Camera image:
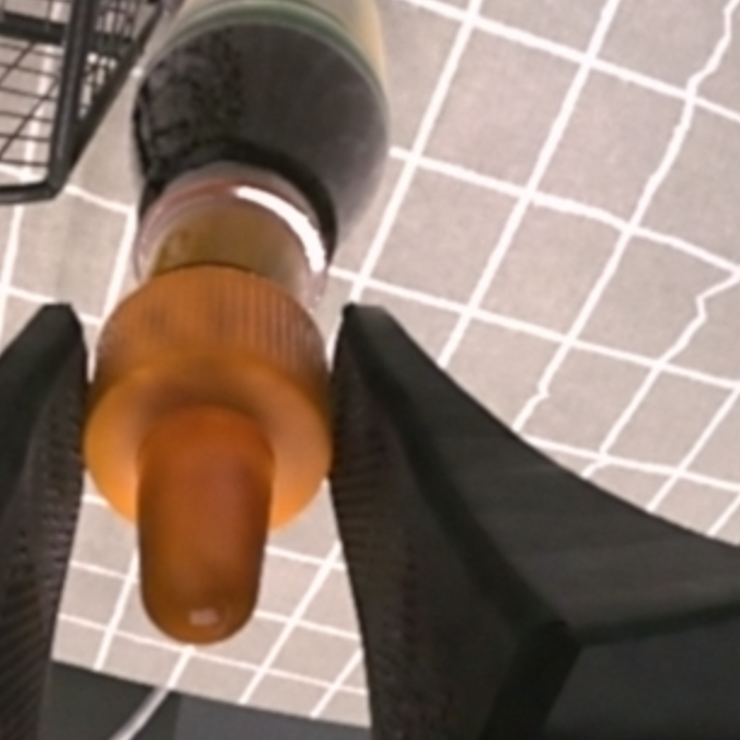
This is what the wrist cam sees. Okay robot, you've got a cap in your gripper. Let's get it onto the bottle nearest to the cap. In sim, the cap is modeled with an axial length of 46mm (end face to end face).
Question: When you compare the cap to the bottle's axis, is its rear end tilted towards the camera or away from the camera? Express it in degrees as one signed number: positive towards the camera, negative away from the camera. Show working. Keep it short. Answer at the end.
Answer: If it were straight, the cap would be seen about 39° from end-on
It's seen about 33° from end-on
Its rear end leans 39 - 33 = 6° towards the camera, so its leading end points away from the camera
Final answer: 6
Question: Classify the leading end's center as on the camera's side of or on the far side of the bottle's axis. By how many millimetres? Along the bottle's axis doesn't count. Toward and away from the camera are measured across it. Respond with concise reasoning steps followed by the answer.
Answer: Leading end at (210, 370), bottle at (214, 335)
Gap along the axis ≈ 8.2 mm
Pushed straight on, it lands at (218, 334)
Its miss has a component of 1.3 px towards the camera
Scale that way ≈ 5.56 px/mm
Offset = 1.3 / 5.56 = 0.2 mm
Final answer: 0.2 mm to the camera's side
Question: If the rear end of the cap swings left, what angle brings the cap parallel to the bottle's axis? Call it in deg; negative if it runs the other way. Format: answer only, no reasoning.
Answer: 5
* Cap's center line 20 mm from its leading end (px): (205, 461)
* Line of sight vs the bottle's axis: 37°
